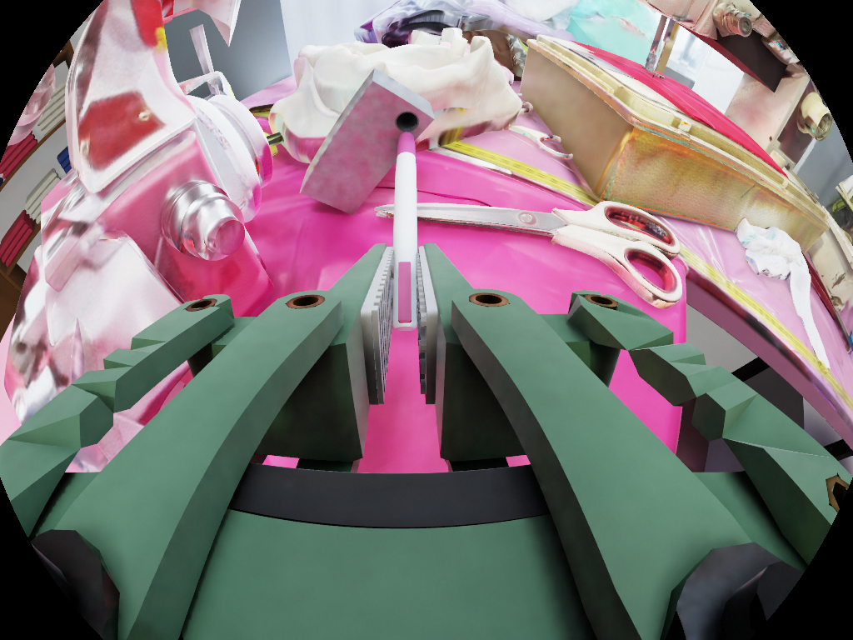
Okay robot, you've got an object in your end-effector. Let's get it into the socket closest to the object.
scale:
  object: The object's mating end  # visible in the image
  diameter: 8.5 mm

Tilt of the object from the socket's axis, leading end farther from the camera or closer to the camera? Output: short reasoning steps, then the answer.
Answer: Leading end at [406, 134]
50 mm back along its center line: [405, 216]
If it were straight, that would be at [412, 195]
The difference has a component of 22.8 px farther from the camera
At about 1.95 px/mm, that's 22.8 / 1.95 = 11.7 mm
Its tail end leans asin(11.7 / 50) = 14° that way, so its leading end points closer to the camera
Answer: Closer

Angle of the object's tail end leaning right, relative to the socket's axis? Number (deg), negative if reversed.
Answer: -5

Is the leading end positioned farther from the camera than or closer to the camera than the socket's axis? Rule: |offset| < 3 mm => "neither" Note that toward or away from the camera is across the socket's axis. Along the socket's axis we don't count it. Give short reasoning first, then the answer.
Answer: Leading end at [406, 134], socket at [407, 121]
Gap along the axis ≈ 0.6 mm
Pushed straight in, it lands at [406, 134]
Its miss has a component of 12.5 px farther from the camera
Scale that way ≈ 1.76 px/mm
Offset = 12.5 / 1.76 = 7.1 mm
Answer: Farther
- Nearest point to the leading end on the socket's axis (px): [407, 122]
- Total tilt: 14°
